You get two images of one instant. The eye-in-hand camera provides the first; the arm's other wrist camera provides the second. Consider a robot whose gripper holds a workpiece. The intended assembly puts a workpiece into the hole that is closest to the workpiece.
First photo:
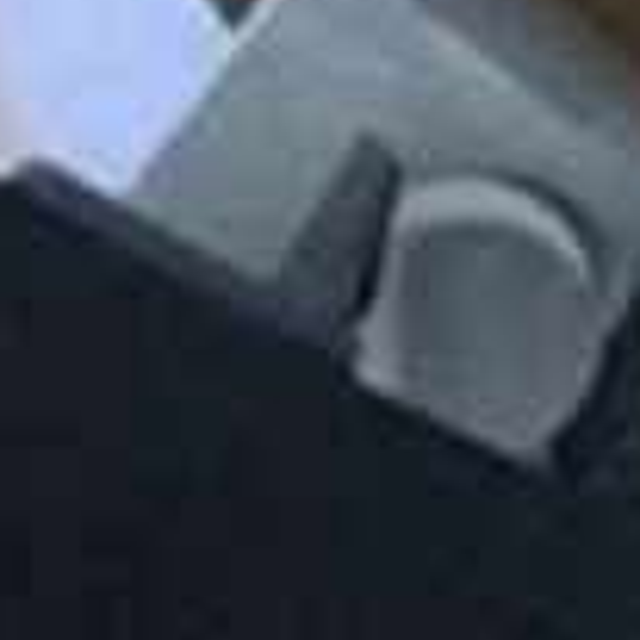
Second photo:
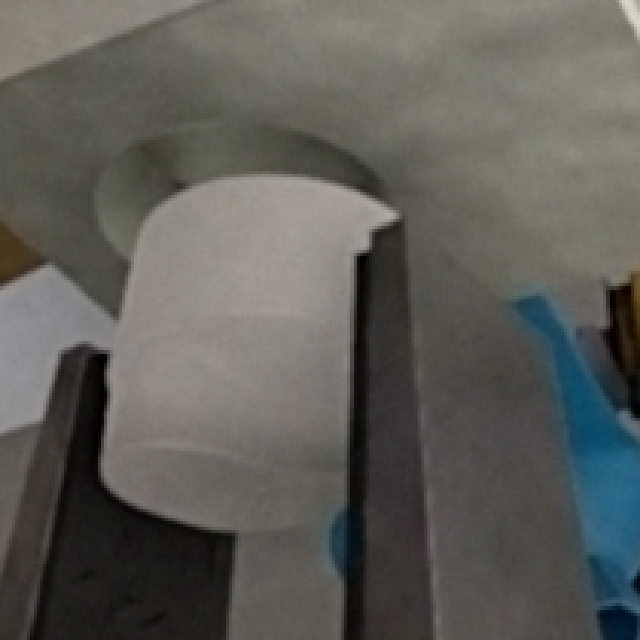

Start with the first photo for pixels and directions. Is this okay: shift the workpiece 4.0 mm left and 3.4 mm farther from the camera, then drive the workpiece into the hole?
Not yet. That move goes the wrong way. Shift the workpiece 4.0 mm right and 3.4 mm farther from the camera. Then guide it straight in.
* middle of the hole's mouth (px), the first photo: x=497, y=298
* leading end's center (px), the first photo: x=466, y=295
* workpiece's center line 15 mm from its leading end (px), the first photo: x=465, y=340
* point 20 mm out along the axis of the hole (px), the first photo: x=500, y=356
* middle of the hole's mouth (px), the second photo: x=246, y=221
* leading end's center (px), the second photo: x=281, y=268
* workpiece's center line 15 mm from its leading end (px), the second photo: x=270, y=396
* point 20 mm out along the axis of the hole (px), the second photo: x=226, y=381
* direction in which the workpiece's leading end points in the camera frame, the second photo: [0.12, -0.69, 0.71]
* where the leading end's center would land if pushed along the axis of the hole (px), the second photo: x=286, y=211
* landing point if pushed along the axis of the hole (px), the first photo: x=466, y=275
